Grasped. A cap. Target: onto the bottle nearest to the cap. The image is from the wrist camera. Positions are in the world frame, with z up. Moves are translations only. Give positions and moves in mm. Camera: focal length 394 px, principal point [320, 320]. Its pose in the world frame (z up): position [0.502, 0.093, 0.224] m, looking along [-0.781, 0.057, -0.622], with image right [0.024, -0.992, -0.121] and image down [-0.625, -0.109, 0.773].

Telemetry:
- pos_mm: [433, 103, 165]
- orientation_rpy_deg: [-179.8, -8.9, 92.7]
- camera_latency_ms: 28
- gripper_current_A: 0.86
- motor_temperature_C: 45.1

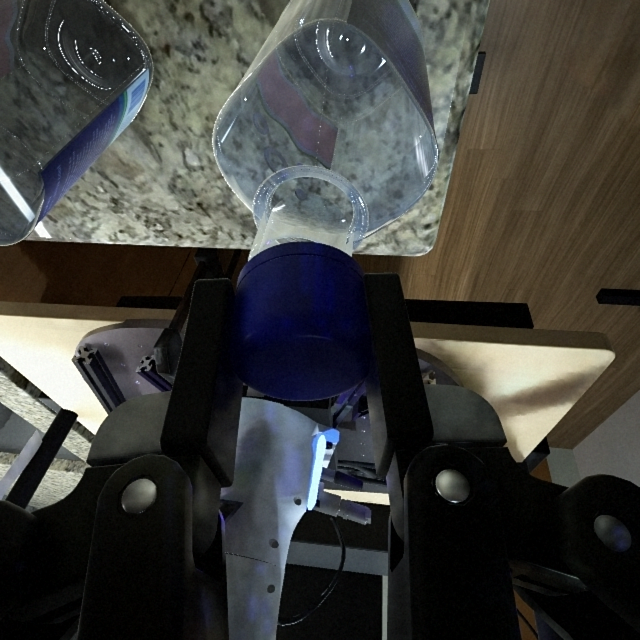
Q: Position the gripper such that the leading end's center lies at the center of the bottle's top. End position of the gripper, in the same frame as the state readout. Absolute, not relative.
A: [433, 105, 159]
